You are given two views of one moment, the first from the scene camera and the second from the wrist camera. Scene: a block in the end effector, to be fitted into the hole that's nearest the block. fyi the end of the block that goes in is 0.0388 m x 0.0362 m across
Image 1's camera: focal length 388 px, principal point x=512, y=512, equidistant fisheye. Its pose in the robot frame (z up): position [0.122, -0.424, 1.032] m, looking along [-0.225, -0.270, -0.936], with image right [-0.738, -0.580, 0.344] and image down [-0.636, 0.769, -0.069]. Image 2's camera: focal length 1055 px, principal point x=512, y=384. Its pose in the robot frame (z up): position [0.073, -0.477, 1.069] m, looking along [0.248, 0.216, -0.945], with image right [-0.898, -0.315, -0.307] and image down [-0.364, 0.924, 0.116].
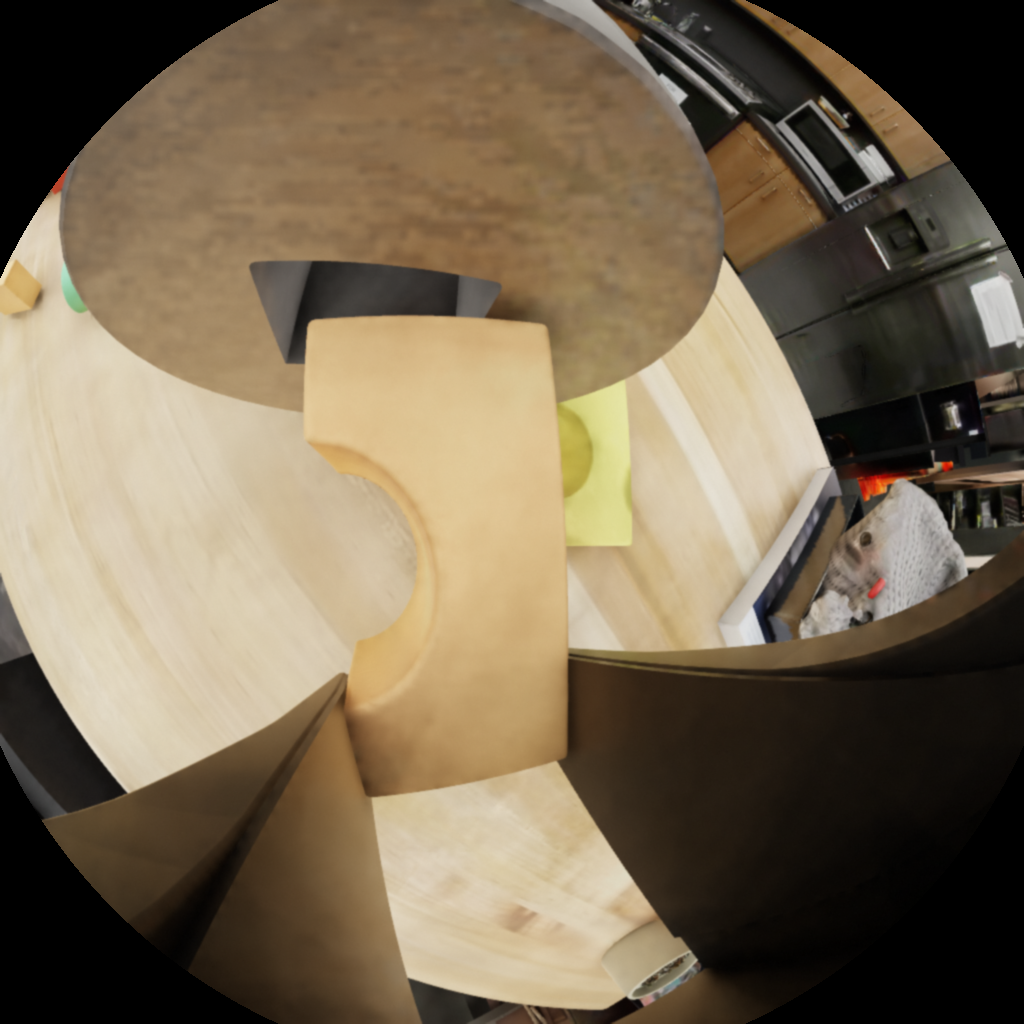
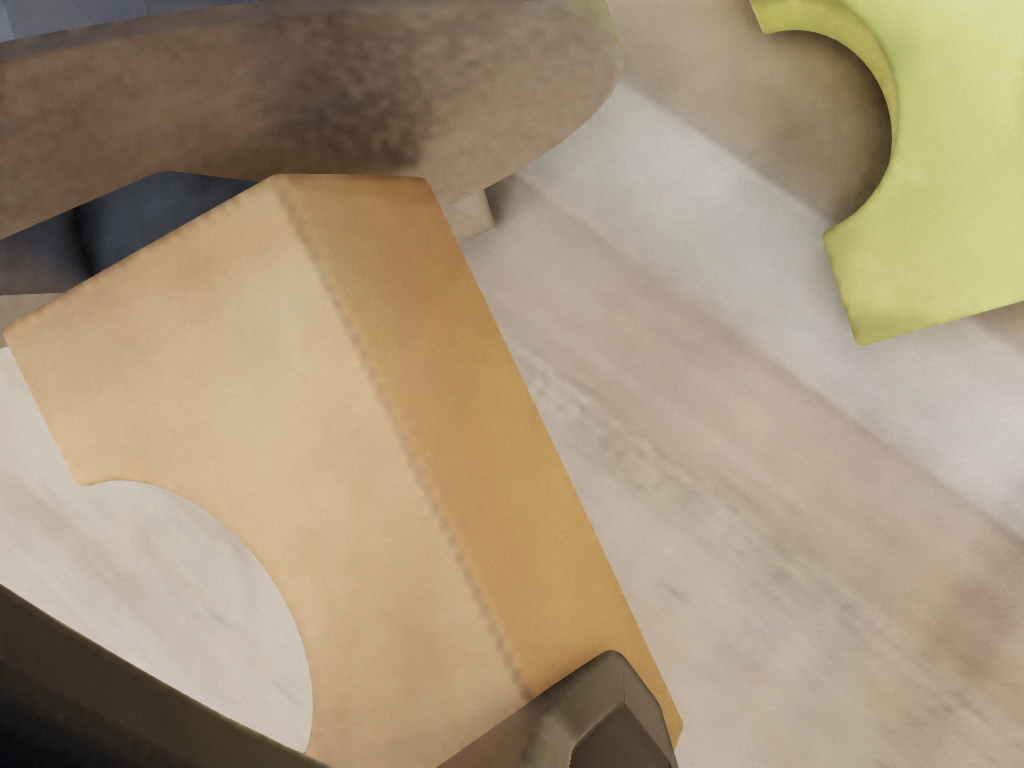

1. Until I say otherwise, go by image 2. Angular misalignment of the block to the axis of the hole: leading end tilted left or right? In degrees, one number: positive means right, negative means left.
-7.3
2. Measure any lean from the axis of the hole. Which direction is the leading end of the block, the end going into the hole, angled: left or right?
left
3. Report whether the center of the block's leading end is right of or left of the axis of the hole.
Right
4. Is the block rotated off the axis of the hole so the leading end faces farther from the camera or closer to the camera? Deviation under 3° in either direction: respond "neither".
neither
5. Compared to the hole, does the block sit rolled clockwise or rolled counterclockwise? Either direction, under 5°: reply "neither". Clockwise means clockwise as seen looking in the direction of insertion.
neither
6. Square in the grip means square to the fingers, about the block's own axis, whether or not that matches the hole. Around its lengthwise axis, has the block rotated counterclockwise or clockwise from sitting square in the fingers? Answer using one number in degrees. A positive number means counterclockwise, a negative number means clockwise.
2.8
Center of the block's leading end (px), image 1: x=421, y=355
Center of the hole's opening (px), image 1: x=370, y=326
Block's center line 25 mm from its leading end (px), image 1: x=426, y=483
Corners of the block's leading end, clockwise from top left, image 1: x=306, y=316, x=550, y=321, x=492, y=383, x=333, y=386
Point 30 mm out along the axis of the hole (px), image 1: x=353, y=486
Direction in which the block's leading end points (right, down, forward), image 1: [-0.06, -1.00, -0.03]
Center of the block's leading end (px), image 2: x=225, y=240
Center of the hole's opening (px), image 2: x=123, y=242
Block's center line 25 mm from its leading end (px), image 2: x=319, y=438
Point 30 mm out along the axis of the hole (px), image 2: x=204, y=492
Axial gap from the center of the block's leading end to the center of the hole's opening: 3.3 mm
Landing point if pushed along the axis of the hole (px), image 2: x=217, y=212
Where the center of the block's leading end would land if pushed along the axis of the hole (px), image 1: x=423, y=340
